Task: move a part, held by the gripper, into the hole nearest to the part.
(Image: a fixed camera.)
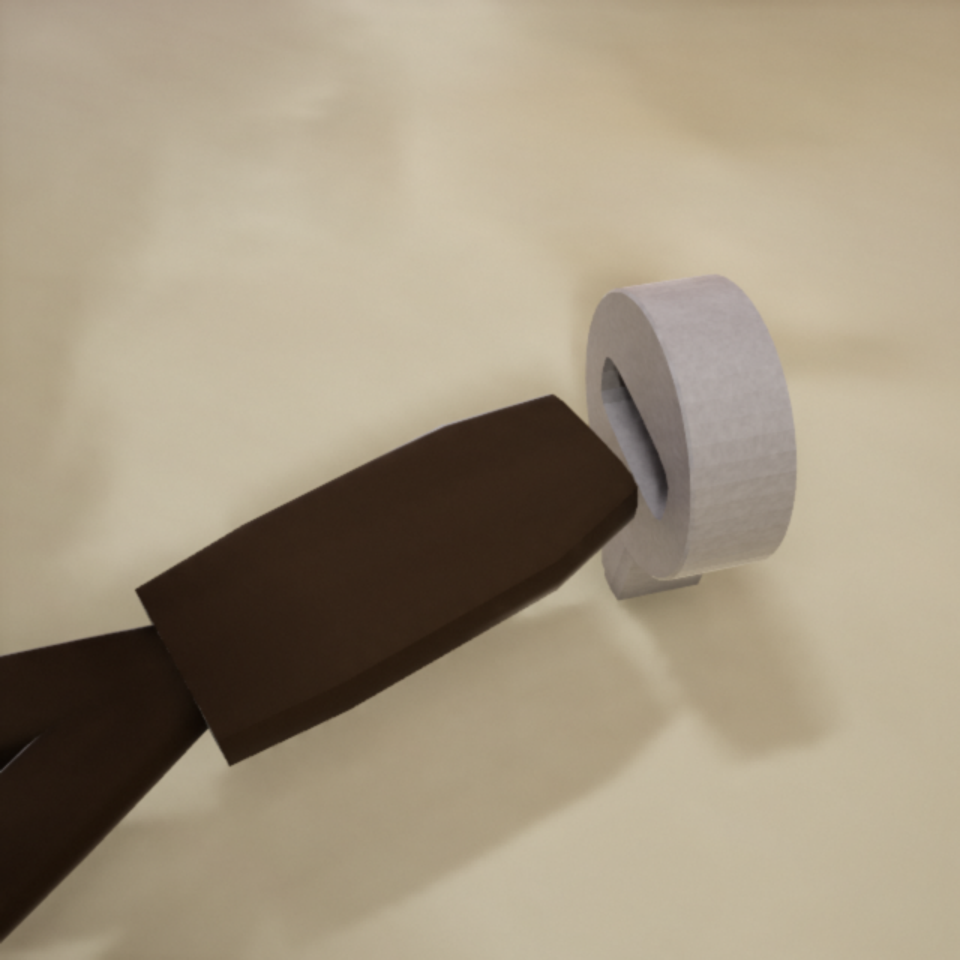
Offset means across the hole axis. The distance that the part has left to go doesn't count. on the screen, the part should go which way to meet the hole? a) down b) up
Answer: b
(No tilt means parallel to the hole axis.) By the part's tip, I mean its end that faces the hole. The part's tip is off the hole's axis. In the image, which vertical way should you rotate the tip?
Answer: Down
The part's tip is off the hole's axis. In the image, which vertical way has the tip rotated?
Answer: Up
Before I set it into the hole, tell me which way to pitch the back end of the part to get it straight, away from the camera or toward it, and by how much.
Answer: Away from the camera by 10.2°
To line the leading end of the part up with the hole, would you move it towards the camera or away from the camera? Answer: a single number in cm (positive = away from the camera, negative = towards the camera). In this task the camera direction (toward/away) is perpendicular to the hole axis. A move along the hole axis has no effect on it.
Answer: 0.06
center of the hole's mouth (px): (632, 436)
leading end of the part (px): (591, 453)
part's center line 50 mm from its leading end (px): (356, 588)
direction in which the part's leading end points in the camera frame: [0.82, -0.46, 0.34]
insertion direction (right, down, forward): [0.97, -0.17, 0.18]
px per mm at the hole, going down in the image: 5.4
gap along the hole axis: 0.84 cm
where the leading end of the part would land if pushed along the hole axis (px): (635, 445)
